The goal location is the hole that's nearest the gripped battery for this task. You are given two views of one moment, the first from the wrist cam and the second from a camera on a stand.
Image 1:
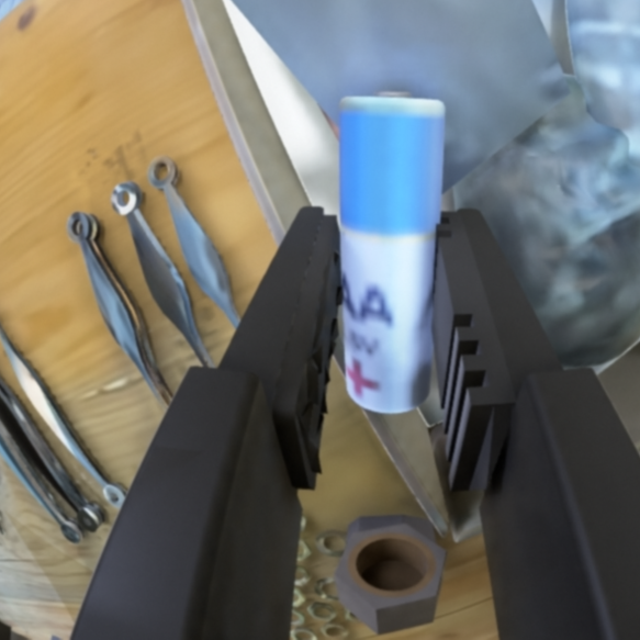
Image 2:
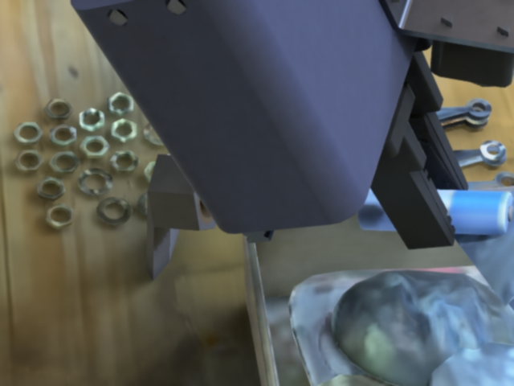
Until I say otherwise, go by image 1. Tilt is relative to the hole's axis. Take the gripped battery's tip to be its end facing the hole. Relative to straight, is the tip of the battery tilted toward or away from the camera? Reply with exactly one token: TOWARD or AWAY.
AWAY
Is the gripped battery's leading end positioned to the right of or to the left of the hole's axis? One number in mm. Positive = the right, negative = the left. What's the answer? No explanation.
-0.4
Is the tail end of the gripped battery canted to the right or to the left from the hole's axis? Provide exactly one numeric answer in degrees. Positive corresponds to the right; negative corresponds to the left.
0
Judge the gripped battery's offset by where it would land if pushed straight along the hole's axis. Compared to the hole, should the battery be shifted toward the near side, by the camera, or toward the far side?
Toward the near side, 2.3 mm.
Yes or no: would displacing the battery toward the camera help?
Yes
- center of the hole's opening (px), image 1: (391, 563)
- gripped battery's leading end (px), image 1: (388, 391)
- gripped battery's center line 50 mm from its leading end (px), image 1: (393, 98)
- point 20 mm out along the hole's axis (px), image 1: (391, 519)
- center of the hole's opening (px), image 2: (209, 193)
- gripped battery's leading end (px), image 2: (363, 208)
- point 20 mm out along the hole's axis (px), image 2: (262, 197)
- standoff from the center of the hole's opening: 55.6 mm
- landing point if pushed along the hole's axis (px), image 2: (211, 197)
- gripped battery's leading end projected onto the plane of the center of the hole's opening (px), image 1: (390, 556)
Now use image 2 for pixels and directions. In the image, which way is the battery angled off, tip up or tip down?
Tip down
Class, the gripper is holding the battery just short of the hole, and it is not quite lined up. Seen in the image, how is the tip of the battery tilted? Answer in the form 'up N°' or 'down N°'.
down 2°
